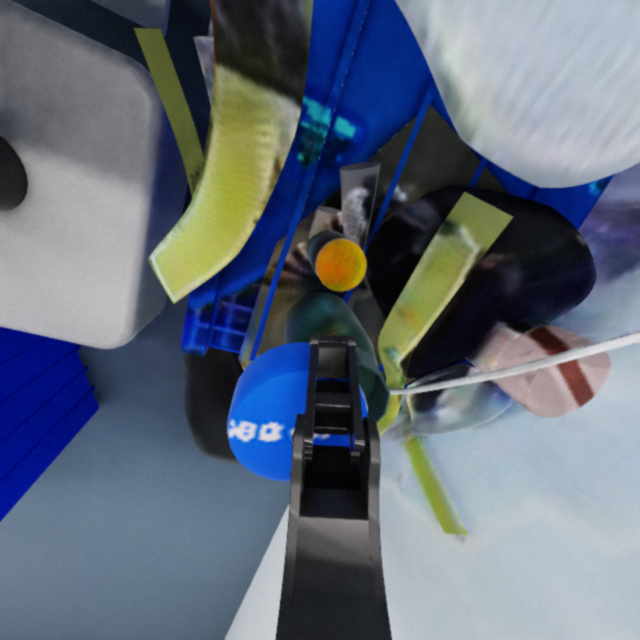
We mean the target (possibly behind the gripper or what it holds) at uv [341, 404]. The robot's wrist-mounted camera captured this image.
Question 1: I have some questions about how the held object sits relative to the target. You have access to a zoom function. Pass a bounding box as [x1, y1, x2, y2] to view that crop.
[200, 210, 540, 550]
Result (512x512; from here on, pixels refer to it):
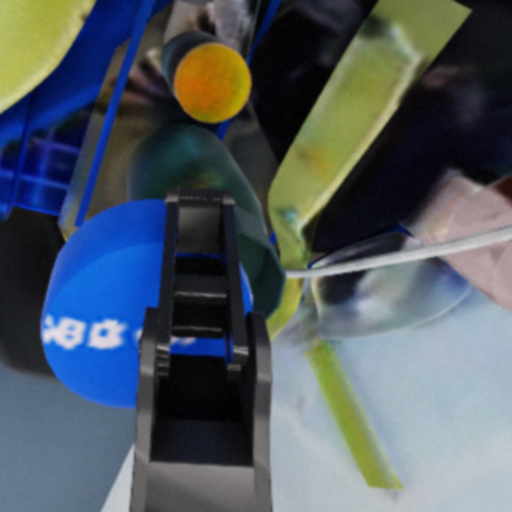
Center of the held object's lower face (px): [146, 281]
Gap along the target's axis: 8.7 mm
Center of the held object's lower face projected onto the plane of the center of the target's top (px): [145, 268]

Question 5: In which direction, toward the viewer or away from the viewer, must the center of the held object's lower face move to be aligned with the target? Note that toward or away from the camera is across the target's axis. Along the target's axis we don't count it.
Away

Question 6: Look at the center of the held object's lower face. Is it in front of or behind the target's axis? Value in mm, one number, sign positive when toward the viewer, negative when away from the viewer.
21.0
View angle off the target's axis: 43 degrees
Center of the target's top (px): [213, 293]
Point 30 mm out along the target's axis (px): [229, 347]

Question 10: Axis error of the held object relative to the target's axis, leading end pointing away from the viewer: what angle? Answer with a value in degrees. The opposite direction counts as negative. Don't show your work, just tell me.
1

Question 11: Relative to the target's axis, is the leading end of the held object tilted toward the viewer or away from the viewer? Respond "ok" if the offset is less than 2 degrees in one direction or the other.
ok
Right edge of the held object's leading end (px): [235, 259]
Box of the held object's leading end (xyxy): [52, 199, 234, 352]
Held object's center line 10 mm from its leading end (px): [149, 298]
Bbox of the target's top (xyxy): [138, 229, 284, 348]
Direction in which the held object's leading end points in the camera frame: [-0.18, -0.37, 0.91]
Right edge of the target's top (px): [286, 277]
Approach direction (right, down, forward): [-0.13, -0.40, 0.91]

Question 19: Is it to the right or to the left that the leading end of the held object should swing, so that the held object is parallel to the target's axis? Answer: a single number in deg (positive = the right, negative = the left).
3

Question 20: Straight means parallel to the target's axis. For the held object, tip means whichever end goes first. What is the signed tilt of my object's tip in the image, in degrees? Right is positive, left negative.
-3°
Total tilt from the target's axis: 3 degrees
